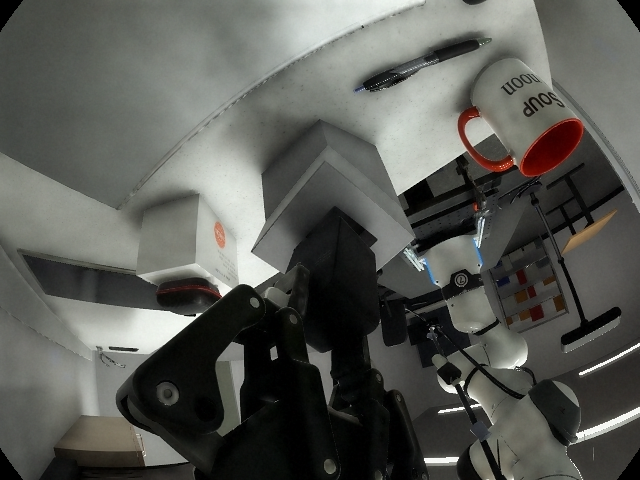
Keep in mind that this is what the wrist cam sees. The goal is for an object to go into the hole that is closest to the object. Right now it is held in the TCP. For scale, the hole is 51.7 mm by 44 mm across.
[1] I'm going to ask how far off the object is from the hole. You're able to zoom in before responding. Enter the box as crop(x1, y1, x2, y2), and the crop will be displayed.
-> crop(230, 170, 410, 350)
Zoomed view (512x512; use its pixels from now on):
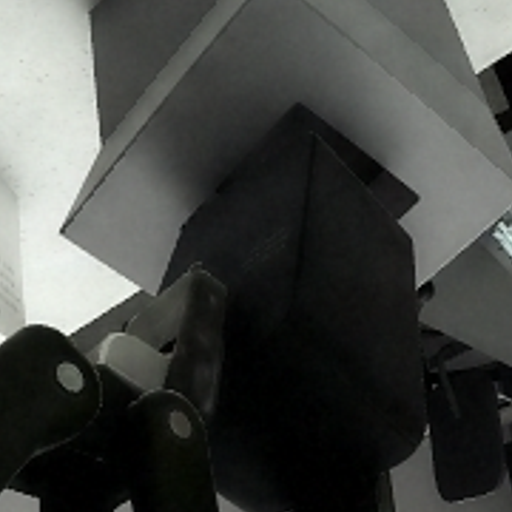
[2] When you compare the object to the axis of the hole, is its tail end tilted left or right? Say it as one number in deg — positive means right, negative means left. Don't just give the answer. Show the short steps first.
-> Leading end at [296, 224]
50 mm back along its center line: [278, 354]
If it were straight, that would be at [292, 354]
The difference has a component of 13.4 px left
At about 4.72 px/mm, that's 13.4 / 4.72 = 2.8 mm
Its tail end leans asin(2.8 / 50) = 3° that way, so its leading end points right
Final answer: -3
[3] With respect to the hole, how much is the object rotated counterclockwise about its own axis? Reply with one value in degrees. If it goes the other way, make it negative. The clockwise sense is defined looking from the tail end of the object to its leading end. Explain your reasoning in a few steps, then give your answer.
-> Across its leading end, its midline runs from [245, 173] to [343, 271]
Matched to the hole, that would run from [237, 180] to [352, 265]
So it's rolled about 9° clockwise
Final answer: -9
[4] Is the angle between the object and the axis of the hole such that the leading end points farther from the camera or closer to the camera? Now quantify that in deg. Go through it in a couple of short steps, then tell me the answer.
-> If it were straight, the object would be seen about 34° from end-on
It's seen about 34° from end-on
Its tail end leans 34 - 34 = 0°
Final answer: 0°
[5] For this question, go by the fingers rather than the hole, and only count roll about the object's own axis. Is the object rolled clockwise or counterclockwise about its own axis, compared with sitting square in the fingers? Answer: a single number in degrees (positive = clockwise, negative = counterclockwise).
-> 1
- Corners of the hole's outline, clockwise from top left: [297, 99], [422, 197], [298, 310], [177, 230]
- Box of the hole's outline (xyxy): [177, 99, 422, 310]
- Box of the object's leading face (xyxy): [189, 127, 404, 306]
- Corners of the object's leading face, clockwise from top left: [189, 215], [306, 127], [404, 233], [287, 306]
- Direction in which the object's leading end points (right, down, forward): [0.12, -0.52, 0.84]
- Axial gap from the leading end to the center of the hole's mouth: 4.6 mm
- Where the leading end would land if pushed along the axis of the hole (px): [296, 214]
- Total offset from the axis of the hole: 0.4 mm
